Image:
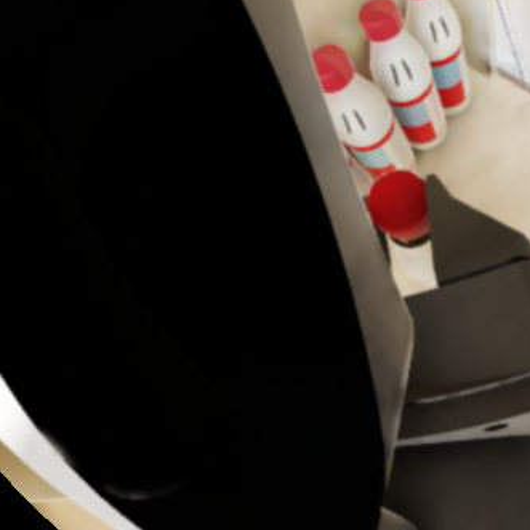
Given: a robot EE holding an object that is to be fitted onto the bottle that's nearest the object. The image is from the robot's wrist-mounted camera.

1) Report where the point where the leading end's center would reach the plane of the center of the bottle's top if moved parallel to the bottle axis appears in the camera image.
[408, 211]

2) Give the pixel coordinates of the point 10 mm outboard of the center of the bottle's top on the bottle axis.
[405, 215]

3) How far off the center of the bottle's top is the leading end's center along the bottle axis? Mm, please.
2.8 mm

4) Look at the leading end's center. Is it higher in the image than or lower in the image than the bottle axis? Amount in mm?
4.6 mm higher

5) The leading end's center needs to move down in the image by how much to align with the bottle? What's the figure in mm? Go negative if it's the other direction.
4.6

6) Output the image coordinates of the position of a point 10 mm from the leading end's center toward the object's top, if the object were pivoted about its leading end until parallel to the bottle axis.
[401, 202]

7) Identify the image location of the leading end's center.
[407, 209]

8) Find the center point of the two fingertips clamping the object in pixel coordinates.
[404, 196]

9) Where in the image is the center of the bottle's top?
[411, 222]

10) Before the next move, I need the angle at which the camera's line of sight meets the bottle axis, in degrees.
19

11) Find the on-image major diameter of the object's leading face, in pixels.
63

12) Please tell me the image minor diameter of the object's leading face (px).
58

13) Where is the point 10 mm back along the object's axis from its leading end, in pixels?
[399, 202]

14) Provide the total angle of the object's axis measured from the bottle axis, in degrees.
3
